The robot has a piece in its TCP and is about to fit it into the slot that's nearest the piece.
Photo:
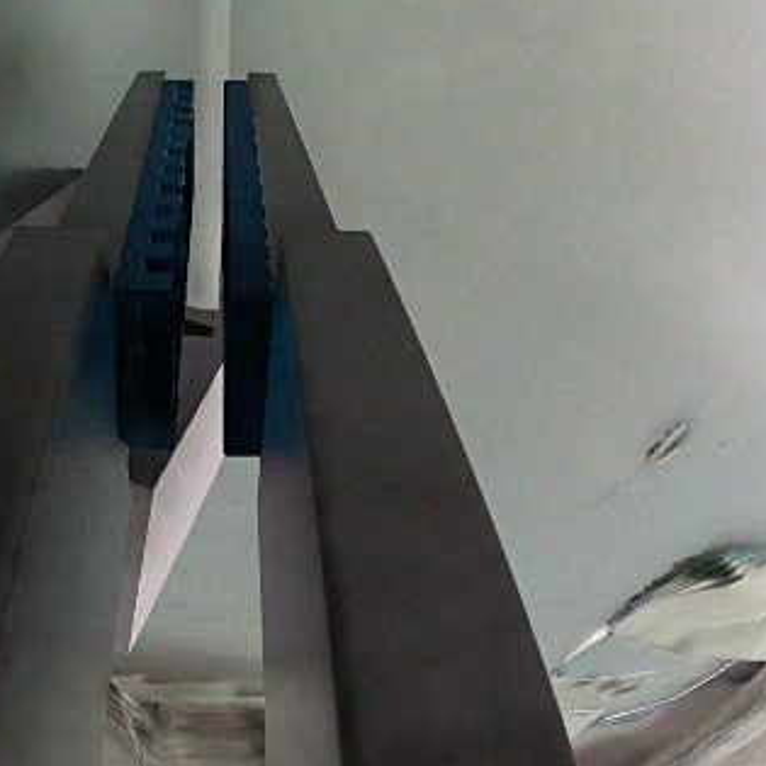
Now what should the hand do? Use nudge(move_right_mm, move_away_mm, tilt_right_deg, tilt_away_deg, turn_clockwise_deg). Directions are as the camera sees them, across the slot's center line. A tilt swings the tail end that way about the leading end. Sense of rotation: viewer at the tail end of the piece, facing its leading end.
nudge(-2.0, -1.7, 9, -10, 0)
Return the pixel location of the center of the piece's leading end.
[201, 307]
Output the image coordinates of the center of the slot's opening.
[184, 326]
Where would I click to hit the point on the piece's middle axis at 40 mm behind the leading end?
[202, 16]
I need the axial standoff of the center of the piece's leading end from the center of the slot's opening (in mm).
2.6 mm
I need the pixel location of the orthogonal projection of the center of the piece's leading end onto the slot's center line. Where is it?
[186, 311]
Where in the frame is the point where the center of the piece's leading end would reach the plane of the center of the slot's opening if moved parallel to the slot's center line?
[198, 322]
